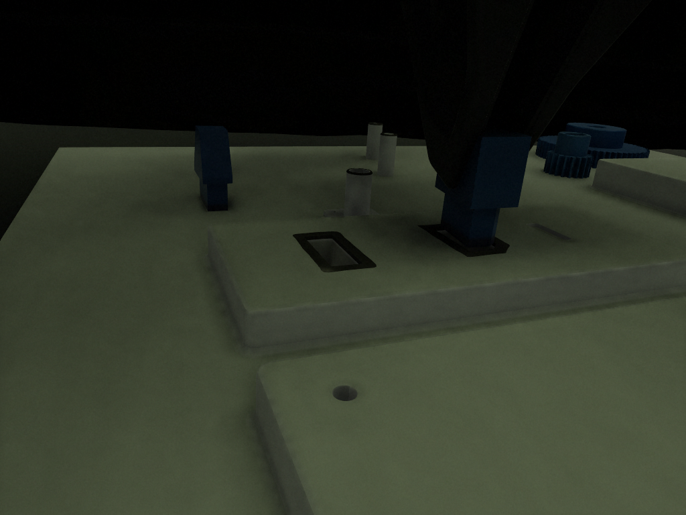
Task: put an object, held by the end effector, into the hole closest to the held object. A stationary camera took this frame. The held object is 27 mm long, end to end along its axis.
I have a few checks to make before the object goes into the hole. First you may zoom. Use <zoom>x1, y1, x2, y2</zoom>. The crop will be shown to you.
<zoom>370, 100, 550, 280</zoom>
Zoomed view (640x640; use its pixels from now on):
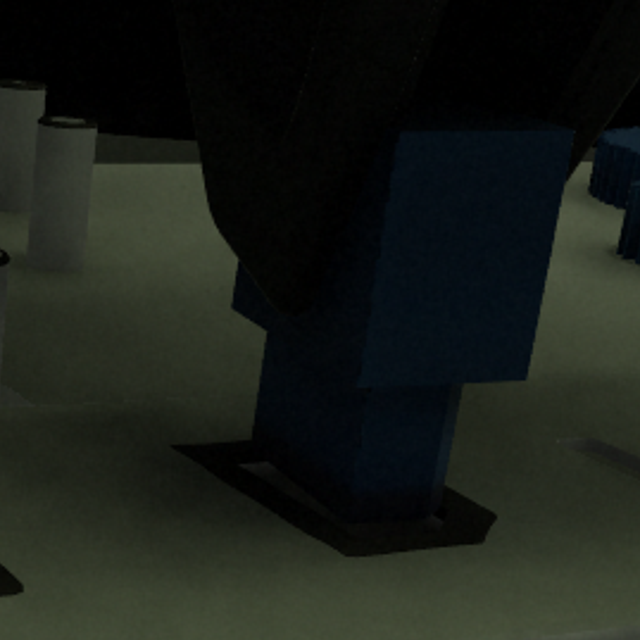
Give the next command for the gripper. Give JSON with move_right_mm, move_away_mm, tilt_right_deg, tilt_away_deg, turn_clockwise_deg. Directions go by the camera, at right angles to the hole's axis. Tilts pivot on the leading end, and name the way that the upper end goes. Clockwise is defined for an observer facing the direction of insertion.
{"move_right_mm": -0.1, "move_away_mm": -0.4, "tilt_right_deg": 0, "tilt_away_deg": 1, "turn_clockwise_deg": 0}
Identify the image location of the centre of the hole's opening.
[344, 489]
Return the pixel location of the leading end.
[347, 481]
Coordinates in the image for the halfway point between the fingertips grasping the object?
[332, 260]
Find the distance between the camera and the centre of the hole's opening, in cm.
13.6 cm
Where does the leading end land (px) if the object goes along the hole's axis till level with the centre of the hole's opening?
[346, 487]
